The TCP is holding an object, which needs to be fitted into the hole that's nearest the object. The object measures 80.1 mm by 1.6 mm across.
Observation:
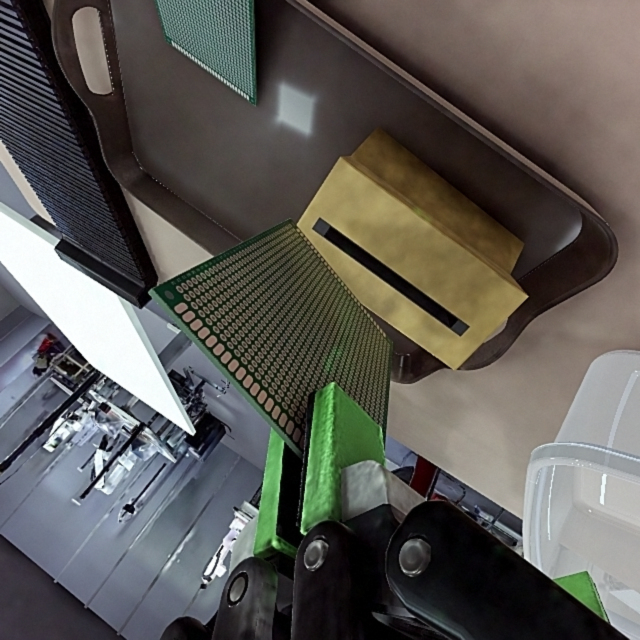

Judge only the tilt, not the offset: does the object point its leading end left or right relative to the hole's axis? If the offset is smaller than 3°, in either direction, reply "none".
none
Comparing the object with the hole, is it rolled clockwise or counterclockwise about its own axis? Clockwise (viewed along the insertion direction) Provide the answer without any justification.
Clockwise
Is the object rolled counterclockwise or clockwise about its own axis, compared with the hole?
Clockwise
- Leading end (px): (342, 283)
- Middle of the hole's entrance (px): (391, 278)
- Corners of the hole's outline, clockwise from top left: (330, 226), (458, 319), (450, 328), (323, 236)
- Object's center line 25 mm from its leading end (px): (334, 298)
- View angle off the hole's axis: 15.7°
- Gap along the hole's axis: 22.8 mm
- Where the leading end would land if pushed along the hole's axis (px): (348, 271)
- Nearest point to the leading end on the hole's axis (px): (389, 290)
